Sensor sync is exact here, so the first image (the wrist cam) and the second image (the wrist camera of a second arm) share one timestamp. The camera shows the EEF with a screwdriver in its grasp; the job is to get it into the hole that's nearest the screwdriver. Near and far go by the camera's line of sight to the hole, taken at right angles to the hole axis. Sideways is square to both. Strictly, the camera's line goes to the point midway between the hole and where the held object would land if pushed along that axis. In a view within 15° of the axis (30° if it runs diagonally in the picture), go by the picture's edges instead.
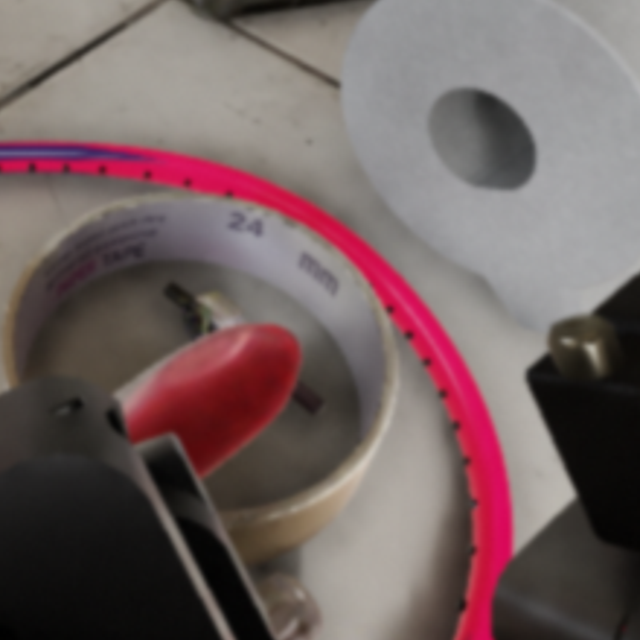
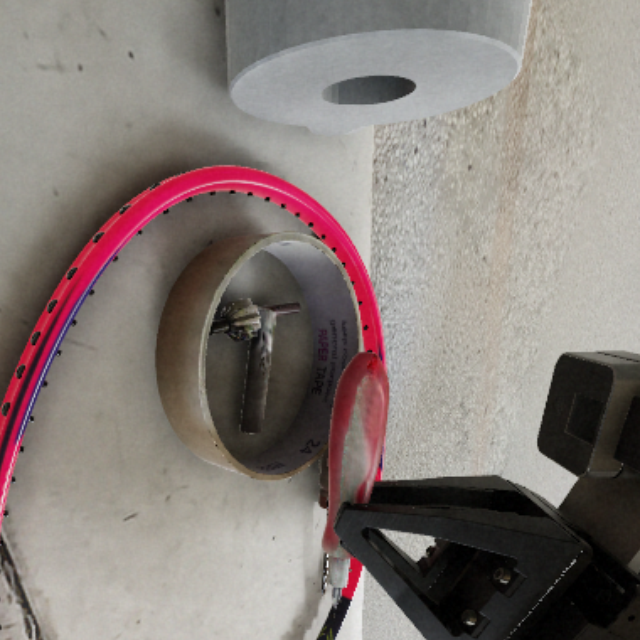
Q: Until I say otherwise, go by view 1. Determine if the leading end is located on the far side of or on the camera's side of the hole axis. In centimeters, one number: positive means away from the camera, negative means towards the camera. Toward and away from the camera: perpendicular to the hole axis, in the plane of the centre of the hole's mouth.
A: -0.3
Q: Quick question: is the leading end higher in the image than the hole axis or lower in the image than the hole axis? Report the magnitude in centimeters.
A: lower, 0.9 cm
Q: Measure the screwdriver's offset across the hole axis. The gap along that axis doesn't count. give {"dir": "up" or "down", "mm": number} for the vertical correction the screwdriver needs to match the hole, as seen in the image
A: {"dir": "up", "mm": 9}
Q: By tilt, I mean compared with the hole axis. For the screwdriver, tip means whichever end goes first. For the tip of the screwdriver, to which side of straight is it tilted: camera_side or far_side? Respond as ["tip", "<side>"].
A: ["tip", "camera_side"]
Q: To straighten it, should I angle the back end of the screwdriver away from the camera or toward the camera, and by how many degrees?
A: Toward the camera, 3 degrees
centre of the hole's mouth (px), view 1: (479,141)
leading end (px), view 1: (291,339)
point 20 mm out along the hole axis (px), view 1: (420,184)
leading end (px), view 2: (367,352)
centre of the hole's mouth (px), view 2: (367,91)
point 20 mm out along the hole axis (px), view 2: (362,179)
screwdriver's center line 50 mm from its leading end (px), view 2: (350,485)
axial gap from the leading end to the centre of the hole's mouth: 6.9 cm
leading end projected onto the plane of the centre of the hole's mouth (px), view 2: (385,98)
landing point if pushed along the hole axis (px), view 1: (517,168)
